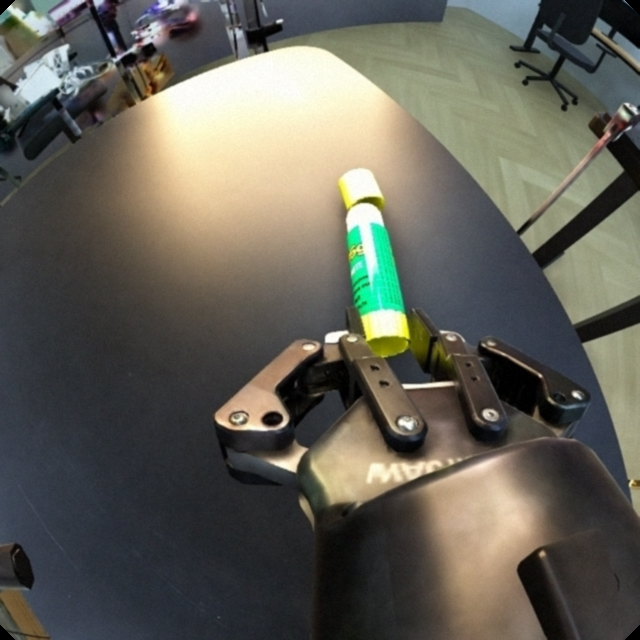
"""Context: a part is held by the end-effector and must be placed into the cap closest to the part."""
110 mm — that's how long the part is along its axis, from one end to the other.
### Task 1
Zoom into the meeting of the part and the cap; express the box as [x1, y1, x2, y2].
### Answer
[300, 190, 460, 350]
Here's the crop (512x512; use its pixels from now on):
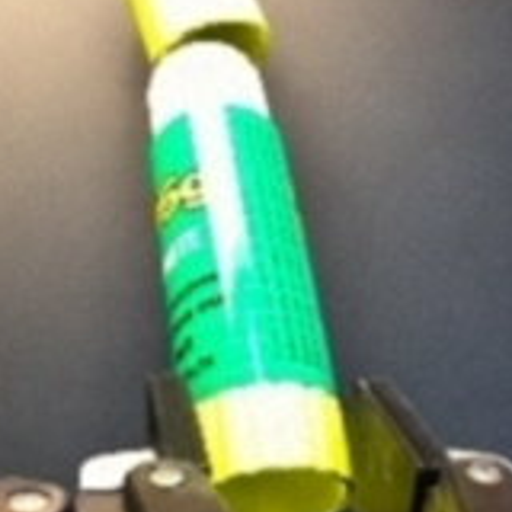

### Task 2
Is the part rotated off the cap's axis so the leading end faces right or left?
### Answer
Right

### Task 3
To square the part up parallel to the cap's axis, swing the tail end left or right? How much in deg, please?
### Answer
Right, 6°

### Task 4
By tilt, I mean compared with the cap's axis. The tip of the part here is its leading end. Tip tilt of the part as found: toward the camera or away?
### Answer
As found, the tip is tilted 17° away from the camera.

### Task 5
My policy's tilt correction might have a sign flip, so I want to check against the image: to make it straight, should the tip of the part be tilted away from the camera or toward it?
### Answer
The tip should be tilted toward the camera.
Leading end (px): (202, 80)
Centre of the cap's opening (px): (213, 57)
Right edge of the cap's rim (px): (266, 38)
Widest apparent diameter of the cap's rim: 113 px
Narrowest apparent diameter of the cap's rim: 61 px
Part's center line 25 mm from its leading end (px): (216, 153)
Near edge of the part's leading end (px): (189, 42)
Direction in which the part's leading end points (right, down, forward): [-0.03, -0.87, 0.49]
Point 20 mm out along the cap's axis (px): (238, 124)
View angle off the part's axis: 42°
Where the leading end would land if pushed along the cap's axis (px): (195, 61)
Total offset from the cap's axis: 4 mm
